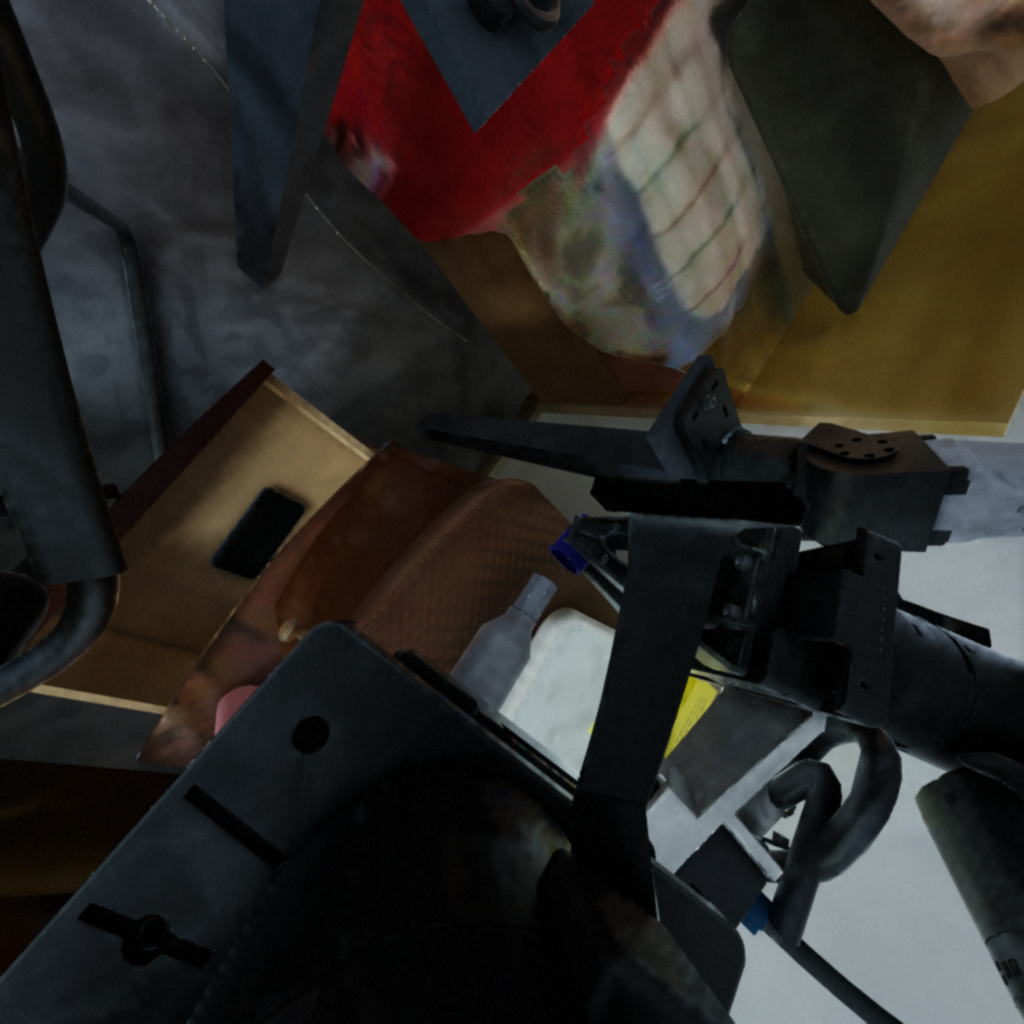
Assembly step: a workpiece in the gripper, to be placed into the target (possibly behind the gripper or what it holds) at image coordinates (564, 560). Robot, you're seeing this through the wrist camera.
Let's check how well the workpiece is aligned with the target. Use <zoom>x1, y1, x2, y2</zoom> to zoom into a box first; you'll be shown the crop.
<zoom>440, 540, 620, 720</zoom>
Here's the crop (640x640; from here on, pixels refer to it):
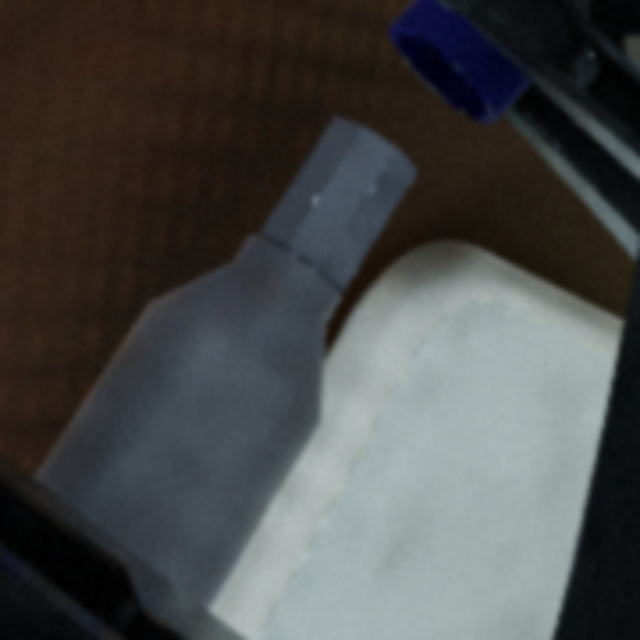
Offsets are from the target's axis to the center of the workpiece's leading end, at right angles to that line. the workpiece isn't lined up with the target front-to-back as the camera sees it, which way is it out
back, away from the camera
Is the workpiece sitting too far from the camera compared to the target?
Yes
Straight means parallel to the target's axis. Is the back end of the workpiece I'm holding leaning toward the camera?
Yes.
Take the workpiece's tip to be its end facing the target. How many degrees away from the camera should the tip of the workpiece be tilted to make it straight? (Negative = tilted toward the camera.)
-3.6°
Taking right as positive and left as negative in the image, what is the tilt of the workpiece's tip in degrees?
-10.4°
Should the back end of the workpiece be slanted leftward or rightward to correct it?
It should be slanted leftward.
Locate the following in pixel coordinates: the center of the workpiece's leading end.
(374, 146)
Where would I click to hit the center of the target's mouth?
(441, 74)
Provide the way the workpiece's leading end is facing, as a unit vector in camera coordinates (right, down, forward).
[0.55, -0.76, 0.33]
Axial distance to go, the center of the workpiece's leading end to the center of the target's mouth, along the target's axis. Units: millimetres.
10.9 mm
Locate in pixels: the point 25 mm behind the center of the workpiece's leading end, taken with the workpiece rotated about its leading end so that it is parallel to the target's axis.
(244, 286)
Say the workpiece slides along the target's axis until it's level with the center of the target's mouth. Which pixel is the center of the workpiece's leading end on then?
(428, 88)
